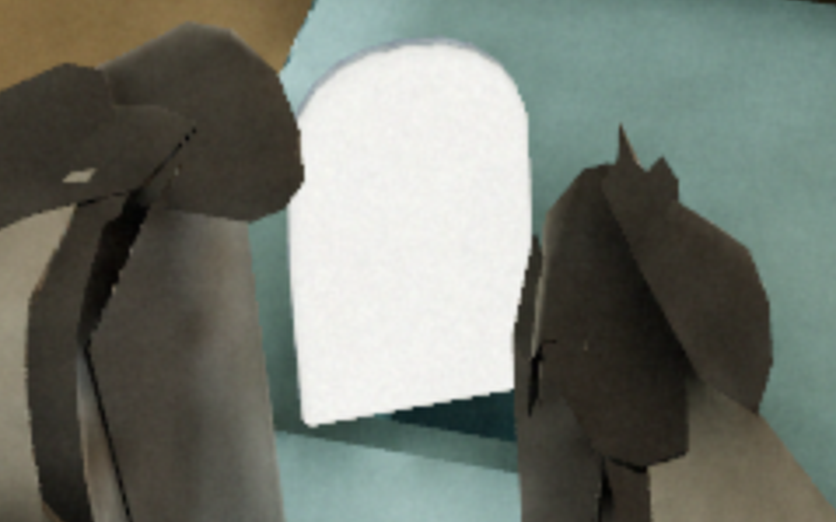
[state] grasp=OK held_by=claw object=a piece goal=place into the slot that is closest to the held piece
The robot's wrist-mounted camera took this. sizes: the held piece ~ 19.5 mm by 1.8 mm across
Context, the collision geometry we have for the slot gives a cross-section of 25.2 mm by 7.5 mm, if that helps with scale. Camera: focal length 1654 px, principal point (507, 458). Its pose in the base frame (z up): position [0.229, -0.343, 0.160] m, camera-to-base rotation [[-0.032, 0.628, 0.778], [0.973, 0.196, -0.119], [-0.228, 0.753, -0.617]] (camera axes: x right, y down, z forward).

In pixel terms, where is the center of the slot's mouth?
(512, 408)
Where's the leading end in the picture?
(414, 400)
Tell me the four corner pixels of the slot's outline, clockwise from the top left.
(383, 353), (660, 401), (648, 465), (362, 415)
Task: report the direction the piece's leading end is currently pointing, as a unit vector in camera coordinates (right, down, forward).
[-0.03, 0.64, 0.77]
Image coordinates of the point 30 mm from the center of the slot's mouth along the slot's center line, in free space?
(526, 141)
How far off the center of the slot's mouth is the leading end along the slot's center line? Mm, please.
1.6 mm
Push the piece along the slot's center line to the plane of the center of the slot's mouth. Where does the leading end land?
(414, 412)
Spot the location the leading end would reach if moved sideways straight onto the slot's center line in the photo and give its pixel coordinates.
(513, 396)
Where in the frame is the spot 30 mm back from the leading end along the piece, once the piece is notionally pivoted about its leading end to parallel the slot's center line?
(409, 127)
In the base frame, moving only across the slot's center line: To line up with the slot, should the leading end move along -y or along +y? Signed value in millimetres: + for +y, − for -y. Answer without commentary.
8.1
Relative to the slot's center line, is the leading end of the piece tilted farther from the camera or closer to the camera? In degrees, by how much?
closer, 1 degree
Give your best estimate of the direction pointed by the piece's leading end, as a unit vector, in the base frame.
[1.00, 0.01, 0.01]
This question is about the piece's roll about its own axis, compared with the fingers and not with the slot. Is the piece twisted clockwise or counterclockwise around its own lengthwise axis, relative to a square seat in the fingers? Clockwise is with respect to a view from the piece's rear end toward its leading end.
counterclockwise
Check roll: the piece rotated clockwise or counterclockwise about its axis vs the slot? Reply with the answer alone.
counterclockwise
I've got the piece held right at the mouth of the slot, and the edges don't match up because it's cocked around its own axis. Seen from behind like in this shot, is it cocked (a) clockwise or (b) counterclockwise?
b
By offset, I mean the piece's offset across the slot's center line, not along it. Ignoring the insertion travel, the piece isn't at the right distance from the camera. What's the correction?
Move it farther from the camera.
